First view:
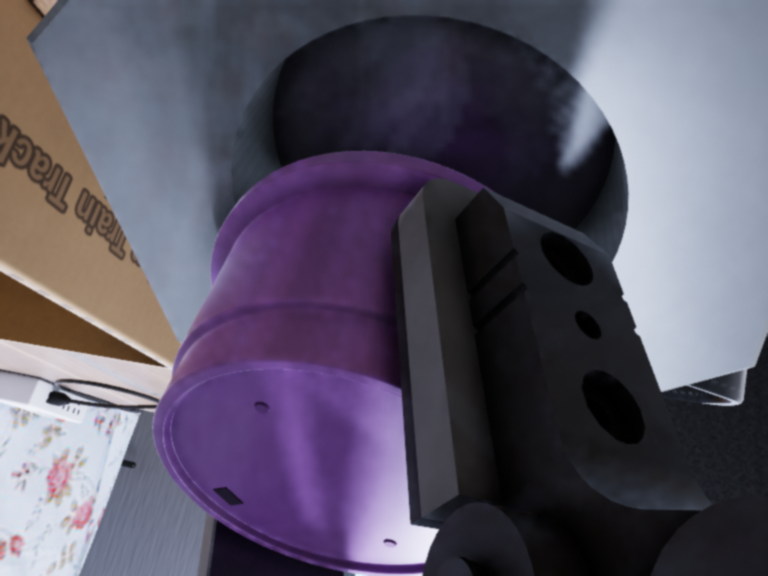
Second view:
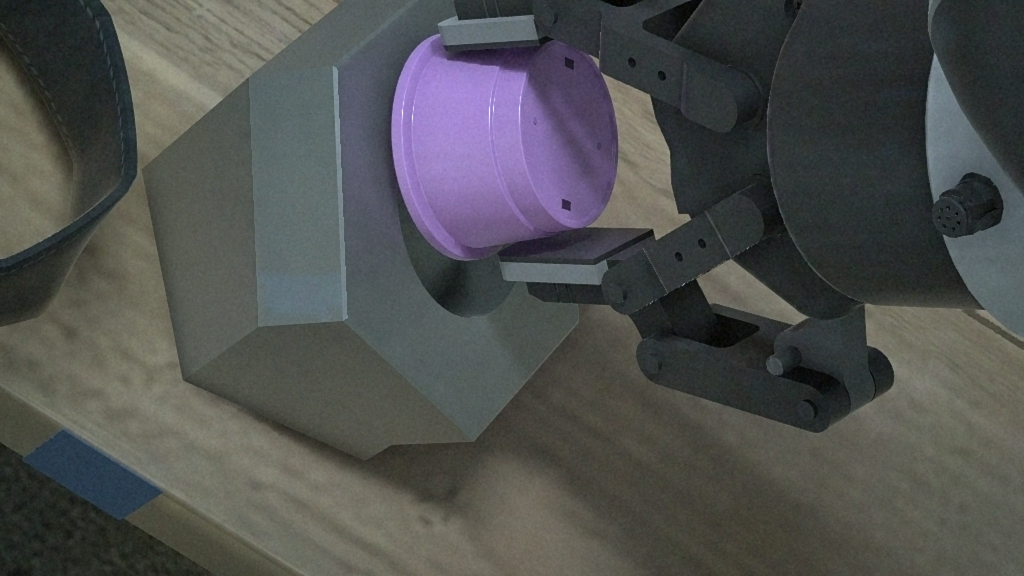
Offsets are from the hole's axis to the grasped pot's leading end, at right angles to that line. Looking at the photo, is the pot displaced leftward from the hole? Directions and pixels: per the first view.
Yes

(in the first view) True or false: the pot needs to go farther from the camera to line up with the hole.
False

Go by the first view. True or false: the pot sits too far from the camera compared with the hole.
True

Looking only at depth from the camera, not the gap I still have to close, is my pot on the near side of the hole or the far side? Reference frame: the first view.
It's on the far side.
